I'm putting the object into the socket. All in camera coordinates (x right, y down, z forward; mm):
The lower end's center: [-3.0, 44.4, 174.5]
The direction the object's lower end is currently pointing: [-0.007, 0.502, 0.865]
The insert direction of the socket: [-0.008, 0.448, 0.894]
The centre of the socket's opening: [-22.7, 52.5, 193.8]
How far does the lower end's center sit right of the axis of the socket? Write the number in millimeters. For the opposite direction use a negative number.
19.6
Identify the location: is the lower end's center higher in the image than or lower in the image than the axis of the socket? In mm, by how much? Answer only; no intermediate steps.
1.4 mm lower
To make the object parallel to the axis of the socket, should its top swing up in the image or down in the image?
Down
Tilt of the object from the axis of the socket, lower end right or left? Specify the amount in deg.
0.1° right
